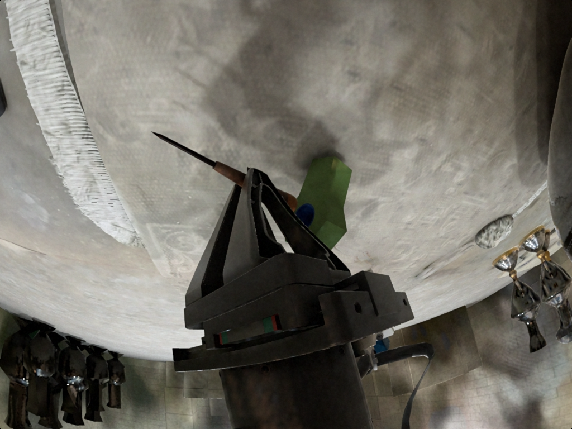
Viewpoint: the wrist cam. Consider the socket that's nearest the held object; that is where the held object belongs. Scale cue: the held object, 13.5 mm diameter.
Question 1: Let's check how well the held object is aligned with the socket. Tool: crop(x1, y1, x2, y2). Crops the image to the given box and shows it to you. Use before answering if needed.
crop(270, 160, 370, 260)
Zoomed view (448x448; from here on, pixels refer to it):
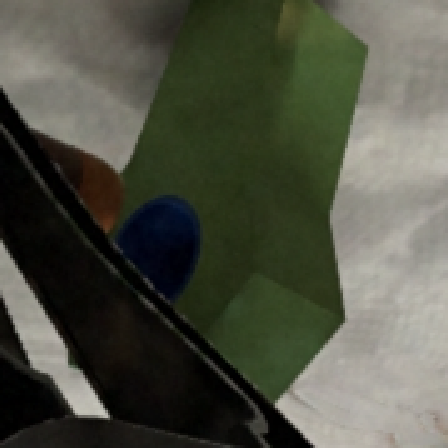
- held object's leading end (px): (101, 209)
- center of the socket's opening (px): (150, 258)
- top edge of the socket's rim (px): (177, 204)
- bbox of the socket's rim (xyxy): [109, 203, 194, 314]
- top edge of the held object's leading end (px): (119, 175)
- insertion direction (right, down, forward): [0.73, 0.35, 0.58]
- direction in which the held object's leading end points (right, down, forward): [0.69, 0.35, 0.63]
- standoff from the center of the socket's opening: 10 mm
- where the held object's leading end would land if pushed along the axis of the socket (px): (146, 233)

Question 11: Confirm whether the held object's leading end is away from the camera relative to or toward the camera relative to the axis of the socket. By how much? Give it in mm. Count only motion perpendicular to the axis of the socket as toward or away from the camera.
4 mm away

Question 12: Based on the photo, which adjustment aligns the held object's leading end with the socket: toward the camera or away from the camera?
toward

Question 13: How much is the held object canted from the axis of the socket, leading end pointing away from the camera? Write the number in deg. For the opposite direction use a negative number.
+3

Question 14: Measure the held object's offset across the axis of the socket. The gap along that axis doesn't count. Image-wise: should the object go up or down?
Down

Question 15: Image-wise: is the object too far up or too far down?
Too far up
